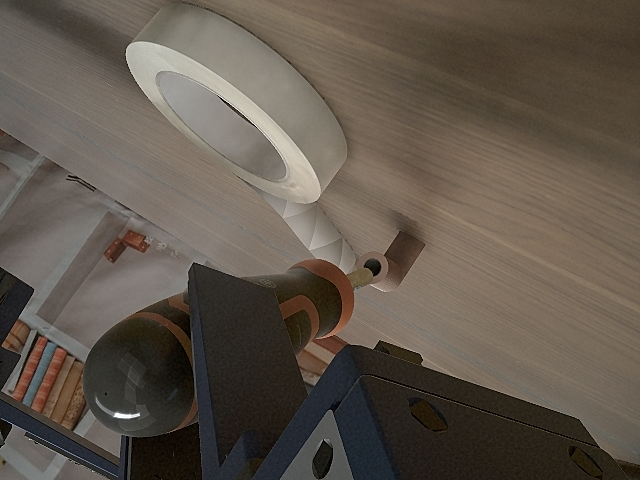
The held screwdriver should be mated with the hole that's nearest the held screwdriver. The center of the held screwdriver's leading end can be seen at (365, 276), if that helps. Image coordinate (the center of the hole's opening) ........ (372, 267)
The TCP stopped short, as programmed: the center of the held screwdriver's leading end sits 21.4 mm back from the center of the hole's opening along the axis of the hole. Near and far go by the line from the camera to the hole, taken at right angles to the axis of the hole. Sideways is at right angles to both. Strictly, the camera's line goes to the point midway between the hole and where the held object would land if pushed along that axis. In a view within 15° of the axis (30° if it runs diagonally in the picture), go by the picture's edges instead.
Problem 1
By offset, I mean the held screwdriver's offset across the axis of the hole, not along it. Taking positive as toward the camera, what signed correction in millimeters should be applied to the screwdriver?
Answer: -5.9 mm

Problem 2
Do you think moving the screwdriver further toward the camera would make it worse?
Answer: Yes

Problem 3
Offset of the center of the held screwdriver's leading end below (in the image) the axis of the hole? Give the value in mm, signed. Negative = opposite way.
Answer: +5.5

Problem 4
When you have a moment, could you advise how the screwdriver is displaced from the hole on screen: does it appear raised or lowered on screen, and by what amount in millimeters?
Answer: Lowered, 5.5 mm

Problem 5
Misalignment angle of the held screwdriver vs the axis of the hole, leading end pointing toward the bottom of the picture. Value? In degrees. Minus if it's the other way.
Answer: -19.1

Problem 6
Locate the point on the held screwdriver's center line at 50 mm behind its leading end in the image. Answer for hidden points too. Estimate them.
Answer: (318, 296)

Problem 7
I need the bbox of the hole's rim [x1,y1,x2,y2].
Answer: [363, 258, 380, 276]

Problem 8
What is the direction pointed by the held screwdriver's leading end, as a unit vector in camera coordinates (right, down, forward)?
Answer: [0.44, -0.12, 0.89]

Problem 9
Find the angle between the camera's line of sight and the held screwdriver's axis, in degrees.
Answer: 24.6 degrees

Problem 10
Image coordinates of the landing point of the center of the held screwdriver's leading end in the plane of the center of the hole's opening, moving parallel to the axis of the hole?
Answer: (376, 282)

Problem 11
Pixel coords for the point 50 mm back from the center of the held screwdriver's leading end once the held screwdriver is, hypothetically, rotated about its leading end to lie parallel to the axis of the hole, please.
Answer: (331, 258)
